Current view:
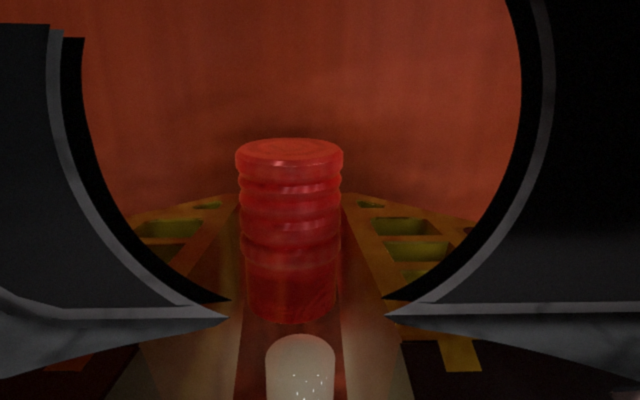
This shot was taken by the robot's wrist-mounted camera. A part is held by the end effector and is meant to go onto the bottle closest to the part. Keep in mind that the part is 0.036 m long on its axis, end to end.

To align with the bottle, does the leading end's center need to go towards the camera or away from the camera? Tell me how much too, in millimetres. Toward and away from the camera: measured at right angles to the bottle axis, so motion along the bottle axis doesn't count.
away, 3 mm
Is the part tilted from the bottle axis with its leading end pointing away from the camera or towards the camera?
towards
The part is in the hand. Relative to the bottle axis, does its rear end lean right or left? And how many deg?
left, 1 deg
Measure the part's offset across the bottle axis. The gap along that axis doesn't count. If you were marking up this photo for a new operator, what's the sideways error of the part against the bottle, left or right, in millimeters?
Left, 2 mm
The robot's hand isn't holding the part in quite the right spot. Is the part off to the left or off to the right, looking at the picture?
It's off to the left.
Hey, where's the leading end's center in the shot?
[292, 298]
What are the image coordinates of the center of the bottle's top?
[300, 357]
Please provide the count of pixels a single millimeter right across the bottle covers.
3.8
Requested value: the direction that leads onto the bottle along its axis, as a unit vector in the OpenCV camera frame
[-0.02, 0.91, 0.40]
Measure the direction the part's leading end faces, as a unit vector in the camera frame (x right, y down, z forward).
[-0.01, 0.94, 0.34]
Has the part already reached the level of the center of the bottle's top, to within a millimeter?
no
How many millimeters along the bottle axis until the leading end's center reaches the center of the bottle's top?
21 mm
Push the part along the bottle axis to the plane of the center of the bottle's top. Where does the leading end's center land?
[292, 365]
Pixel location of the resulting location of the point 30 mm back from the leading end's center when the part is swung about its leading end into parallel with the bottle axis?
[291, 180]
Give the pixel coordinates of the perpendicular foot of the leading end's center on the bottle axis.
[300, 291]
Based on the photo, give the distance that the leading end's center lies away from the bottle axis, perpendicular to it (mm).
4 mm
